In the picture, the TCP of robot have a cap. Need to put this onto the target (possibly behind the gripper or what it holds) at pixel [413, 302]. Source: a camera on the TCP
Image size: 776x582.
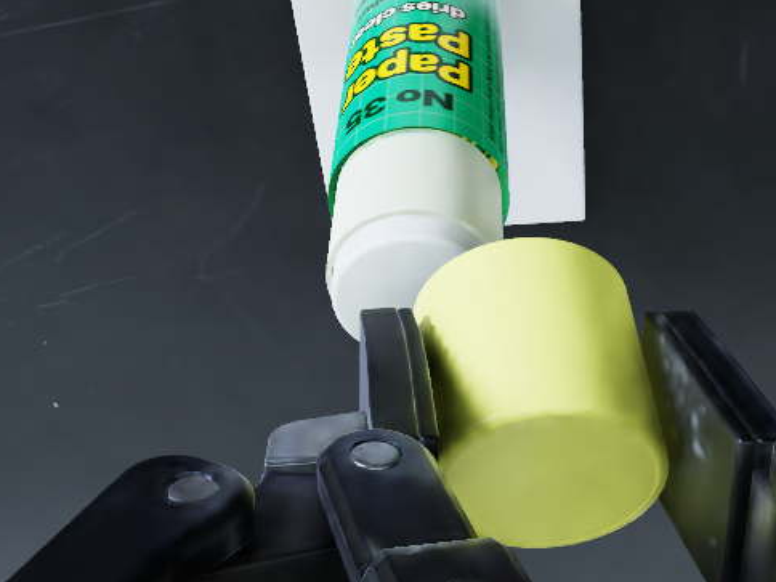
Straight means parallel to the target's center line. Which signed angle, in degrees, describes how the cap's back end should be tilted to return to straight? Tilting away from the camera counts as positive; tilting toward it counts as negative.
-4.5°
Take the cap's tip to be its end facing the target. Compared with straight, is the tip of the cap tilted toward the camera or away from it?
The tip is tilted 4.5° toward the camera.
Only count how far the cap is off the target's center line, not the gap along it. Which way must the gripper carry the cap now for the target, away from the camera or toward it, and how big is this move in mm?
Away from the camera, 2.9 mm.
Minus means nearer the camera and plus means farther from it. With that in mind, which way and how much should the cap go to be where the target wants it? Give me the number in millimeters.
+2.9 mm
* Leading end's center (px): x=519, y=314
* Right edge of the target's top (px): x=498, y=302
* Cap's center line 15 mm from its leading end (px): x=533, y=396
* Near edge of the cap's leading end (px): x=523, y=236
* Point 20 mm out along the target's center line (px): x=409, y=401
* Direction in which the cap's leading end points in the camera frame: [0.00, -0.67, 0.74]
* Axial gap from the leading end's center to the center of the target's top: 5.6 mm
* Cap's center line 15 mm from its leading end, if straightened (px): x=523, y=391
